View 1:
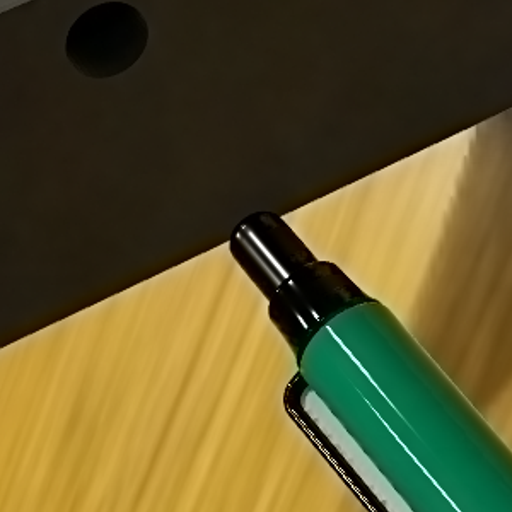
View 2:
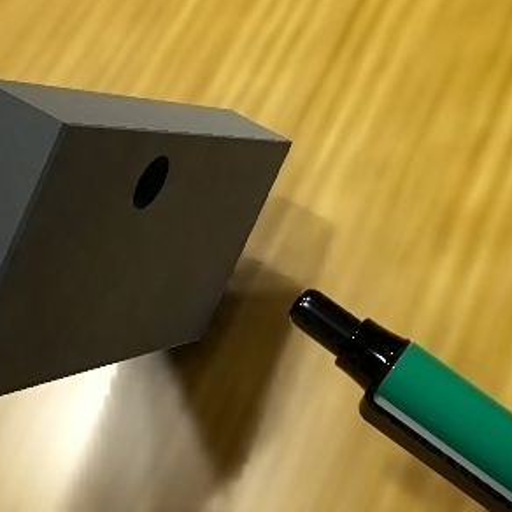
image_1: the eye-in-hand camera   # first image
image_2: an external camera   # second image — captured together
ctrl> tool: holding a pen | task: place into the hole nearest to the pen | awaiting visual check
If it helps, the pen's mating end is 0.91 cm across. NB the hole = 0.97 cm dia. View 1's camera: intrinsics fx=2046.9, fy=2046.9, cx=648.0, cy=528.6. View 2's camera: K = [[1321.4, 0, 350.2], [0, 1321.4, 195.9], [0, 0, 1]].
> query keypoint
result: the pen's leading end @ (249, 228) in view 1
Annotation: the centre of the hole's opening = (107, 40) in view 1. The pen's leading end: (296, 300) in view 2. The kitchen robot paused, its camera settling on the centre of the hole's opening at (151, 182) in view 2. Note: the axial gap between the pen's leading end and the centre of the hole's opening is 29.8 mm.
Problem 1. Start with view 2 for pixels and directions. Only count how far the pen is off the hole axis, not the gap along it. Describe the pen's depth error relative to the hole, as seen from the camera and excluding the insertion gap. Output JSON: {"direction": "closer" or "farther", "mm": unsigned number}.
{"direction": "farther", "mm": 2.9}
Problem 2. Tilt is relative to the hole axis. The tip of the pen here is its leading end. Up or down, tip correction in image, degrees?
Down 7°
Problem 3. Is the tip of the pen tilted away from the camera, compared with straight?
No
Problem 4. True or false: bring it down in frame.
False
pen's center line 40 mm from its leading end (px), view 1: (468, 488)
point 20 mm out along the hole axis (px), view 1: (183, 141)
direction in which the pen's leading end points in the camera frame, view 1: [-0.62, -0.70, 0.36]
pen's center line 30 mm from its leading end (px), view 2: (454, 415)
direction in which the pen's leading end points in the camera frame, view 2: [-0.81, -0.57, 0.15]
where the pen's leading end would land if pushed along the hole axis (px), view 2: (141, 215)
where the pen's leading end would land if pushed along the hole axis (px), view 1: (133, 75)
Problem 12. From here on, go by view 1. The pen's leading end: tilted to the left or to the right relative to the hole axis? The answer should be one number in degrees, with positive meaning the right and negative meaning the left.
-3
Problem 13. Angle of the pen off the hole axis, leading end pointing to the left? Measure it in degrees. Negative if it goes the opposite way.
3
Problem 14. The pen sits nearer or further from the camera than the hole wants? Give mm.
Further, 6.1 mm.
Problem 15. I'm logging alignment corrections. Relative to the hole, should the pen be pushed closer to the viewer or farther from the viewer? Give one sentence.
It should be pushed closer to the viewer.
